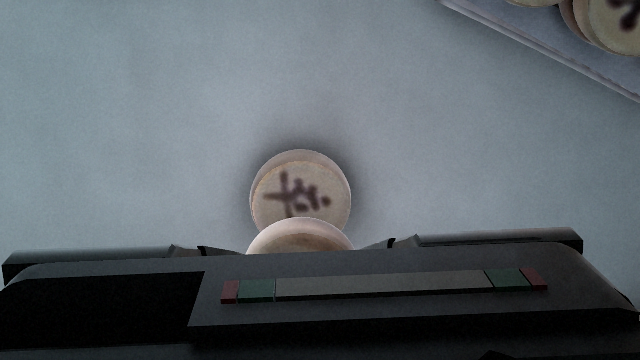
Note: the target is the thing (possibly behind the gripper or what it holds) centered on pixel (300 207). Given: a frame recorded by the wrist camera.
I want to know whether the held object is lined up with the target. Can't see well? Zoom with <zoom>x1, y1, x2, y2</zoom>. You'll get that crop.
<zoom>150, 80, 430, 360</zoom>
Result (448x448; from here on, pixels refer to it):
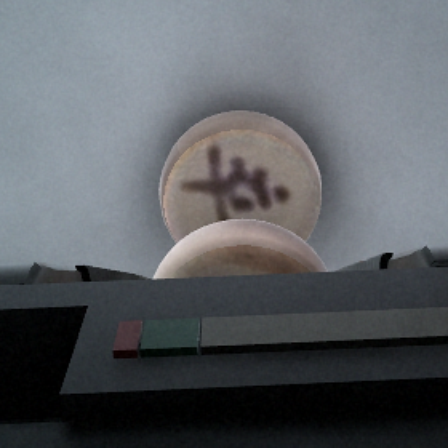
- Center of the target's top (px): [241, 204]
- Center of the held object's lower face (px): [241, 300]
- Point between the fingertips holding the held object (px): [242, 326]
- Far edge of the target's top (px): [244, 276]
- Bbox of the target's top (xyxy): [161, 129, 320, 275]
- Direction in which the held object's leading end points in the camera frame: [-0.03, -0.33, 0.94]
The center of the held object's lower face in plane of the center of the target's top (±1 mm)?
No
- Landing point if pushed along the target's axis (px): [239, 226]
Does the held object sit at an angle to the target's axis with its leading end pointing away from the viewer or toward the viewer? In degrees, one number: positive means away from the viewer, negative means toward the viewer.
+1
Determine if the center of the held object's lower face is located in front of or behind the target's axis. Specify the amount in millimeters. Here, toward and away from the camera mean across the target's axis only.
Behind, 4 mm
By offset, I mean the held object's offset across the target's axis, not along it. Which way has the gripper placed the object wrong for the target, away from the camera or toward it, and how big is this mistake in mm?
Away from the camera, 4 mm.
